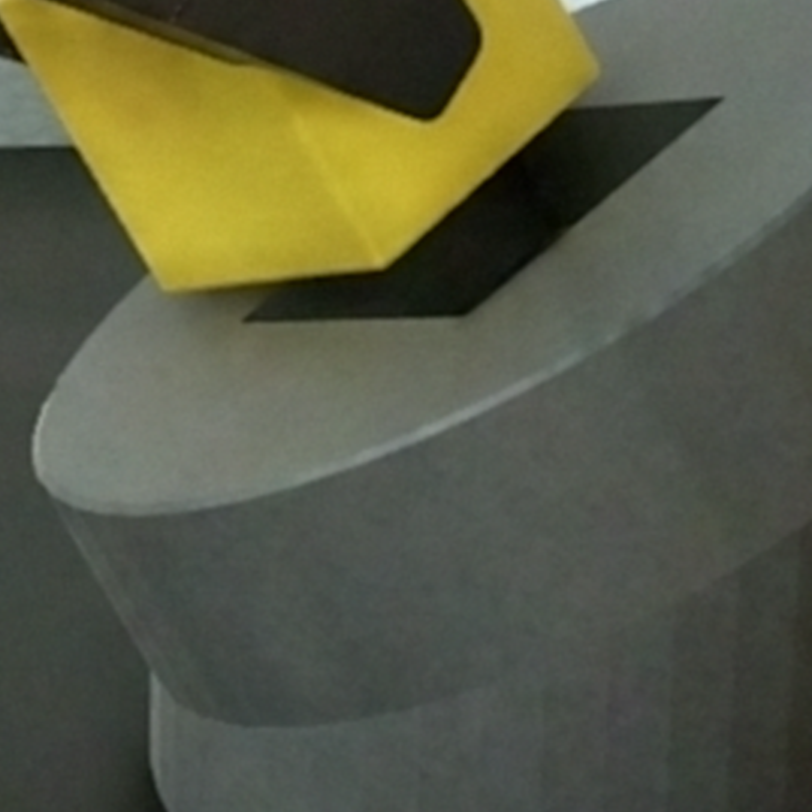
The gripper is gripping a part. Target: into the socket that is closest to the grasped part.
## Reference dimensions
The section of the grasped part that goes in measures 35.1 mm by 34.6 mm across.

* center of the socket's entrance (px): [479, 211]
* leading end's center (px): [384, 188]
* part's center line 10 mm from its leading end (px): [334, 103]
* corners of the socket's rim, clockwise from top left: [236, 323], [492, 114], [730, 95], [465, 318]
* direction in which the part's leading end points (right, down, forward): [0.49, 0.83, 0.27]
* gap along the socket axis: 1.0 mm

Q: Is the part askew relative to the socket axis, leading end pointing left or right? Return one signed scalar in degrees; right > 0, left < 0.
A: 1

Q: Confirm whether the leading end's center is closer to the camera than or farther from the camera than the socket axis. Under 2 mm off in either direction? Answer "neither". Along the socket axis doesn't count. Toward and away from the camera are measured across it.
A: farther

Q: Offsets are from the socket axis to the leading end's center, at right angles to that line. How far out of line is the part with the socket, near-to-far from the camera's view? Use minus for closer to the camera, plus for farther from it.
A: +18.1 mm

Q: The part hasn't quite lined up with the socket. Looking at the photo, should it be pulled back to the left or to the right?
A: It should be pulled back to the right.

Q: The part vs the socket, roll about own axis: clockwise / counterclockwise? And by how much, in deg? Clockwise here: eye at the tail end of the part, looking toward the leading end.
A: counterclockwise, 5°

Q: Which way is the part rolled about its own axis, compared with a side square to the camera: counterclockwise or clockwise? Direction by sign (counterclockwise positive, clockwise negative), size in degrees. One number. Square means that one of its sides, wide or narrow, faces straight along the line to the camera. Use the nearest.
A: 35

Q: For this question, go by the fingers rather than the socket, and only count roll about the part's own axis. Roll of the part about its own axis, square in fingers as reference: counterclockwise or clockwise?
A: counterclockwise
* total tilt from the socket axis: 1°
